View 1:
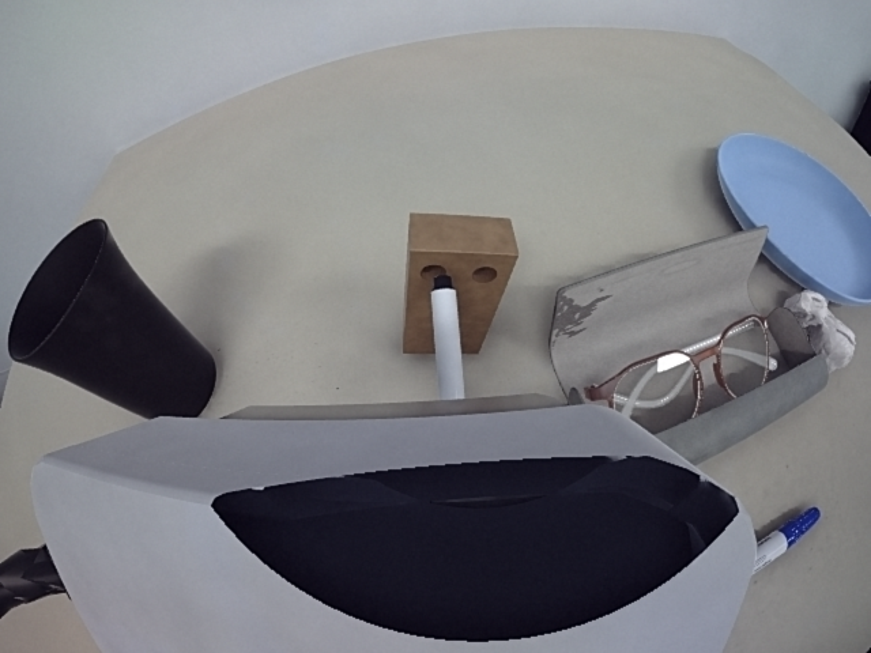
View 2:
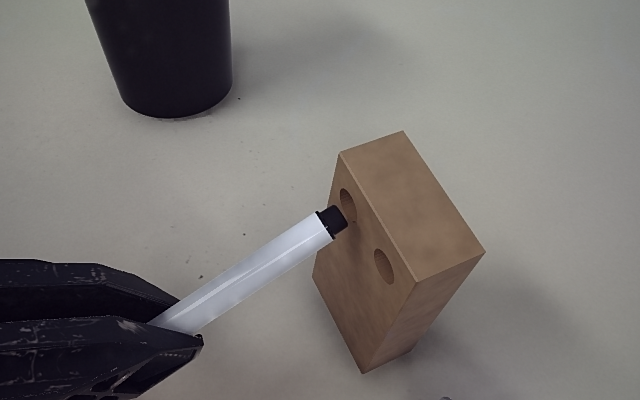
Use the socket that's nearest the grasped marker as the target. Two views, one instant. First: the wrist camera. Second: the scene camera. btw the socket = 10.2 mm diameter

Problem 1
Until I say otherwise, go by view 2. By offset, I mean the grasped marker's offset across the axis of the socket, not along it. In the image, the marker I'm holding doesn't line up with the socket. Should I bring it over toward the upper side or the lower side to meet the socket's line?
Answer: upper
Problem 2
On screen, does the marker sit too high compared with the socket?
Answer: No
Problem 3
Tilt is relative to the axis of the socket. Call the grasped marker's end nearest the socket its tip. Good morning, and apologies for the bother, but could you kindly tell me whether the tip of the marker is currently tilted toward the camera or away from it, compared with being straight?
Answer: Toward
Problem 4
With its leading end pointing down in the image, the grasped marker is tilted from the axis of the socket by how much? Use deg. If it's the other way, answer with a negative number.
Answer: -13
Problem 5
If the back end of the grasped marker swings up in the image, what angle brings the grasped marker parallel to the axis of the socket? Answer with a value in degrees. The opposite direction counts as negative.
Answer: 13
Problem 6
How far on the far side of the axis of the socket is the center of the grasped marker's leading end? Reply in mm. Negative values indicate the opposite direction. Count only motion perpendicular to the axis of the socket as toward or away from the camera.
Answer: -3.5
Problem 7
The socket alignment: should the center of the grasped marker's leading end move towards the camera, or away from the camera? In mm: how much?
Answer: Away, 3.5 mm
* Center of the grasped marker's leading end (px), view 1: [442, 277]
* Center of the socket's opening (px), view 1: [433, 273]
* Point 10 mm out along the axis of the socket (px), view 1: [434, 294]
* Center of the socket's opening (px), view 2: [348, 205]
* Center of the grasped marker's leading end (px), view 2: [342, 214]
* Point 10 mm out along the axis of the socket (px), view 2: [316, 217]
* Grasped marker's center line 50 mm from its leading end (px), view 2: [188, 316]
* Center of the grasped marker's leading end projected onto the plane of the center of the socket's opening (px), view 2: [354, 209]
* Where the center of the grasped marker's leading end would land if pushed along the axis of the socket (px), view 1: [441, 269]
